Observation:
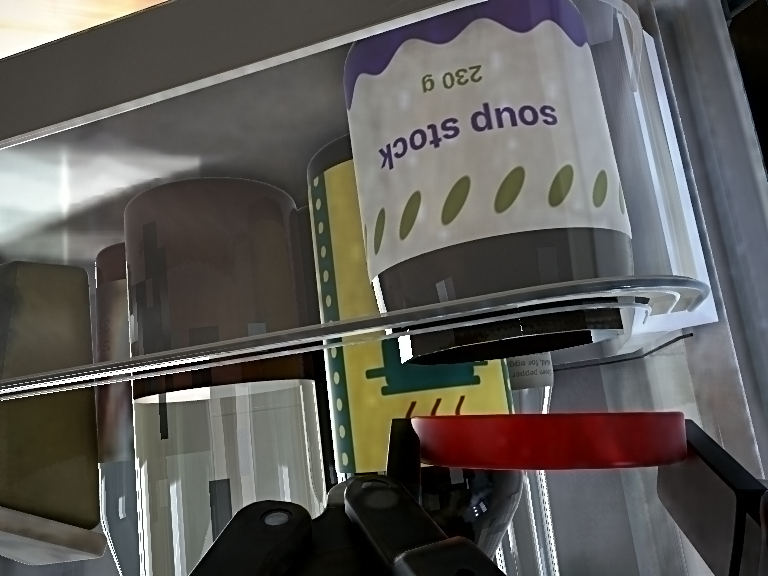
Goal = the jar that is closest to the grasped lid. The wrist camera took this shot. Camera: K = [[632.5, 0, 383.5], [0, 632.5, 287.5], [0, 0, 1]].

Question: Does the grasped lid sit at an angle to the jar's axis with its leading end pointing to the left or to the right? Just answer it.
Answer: Right

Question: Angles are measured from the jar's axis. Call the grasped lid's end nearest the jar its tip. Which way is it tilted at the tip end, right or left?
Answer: right

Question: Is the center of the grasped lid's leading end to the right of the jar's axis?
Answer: Yes

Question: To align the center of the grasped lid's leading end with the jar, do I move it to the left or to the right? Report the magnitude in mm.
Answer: 4.7 mm left

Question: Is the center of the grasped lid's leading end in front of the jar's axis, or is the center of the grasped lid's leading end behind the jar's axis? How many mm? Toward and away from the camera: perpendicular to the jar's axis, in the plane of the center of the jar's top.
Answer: Can't tell exactly from this view: probably between 10.0 mm in front and 3.0 mm behind. I'd look again from closer, or from another side.

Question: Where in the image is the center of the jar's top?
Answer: [511, 350]

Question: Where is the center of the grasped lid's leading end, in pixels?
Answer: [540, 414]

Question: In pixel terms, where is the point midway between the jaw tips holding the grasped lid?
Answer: [533, 446]

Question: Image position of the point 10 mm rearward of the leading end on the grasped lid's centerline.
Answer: [543, 456]

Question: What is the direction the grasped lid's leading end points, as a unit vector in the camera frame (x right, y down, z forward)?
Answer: [-0.02, -0.98, 0.20]

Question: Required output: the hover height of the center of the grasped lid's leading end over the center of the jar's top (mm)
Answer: 16.8

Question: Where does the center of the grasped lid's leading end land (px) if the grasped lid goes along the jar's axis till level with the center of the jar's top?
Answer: [530, 346]

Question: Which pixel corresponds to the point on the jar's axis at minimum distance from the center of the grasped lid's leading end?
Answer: [521, 415]
